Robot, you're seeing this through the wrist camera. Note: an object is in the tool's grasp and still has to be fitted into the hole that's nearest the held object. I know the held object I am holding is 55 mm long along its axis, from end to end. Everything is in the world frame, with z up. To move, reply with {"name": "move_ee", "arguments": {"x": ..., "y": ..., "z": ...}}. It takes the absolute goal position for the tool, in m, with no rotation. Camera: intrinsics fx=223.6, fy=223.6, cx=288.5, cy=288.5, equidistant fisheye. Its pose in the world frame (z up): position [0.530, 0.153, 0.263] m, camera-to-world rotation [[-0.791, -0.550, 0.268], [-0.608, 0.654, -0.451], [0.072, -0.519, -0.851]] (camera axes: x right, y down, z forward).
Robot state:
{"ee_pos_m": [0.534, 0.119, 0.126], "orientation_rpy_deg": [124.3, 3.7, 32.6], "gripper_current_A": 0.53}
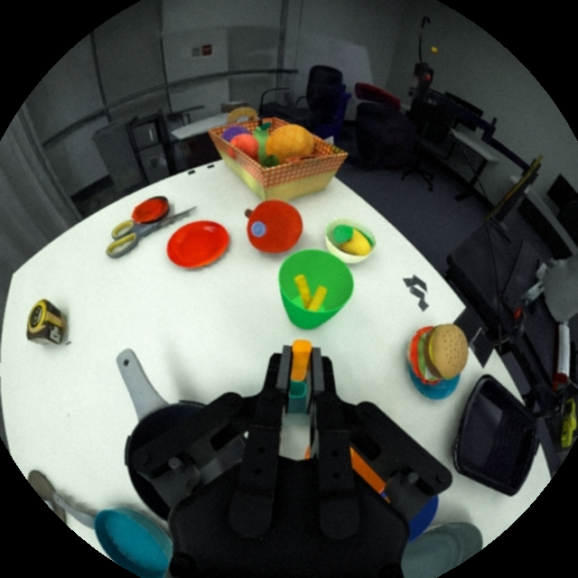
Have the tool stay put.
{"name": "move_ee", "arguments": {"x": 0.534, "y": 0.119, "z": 0.126}}
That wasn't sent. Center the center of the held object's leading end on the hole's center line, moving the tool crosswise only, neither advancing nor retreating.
{"name": "move_ee", "arguments": {"x": 0.534, "y": 0.122, "z": 0.127}}
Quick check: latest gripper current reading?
0.53 A
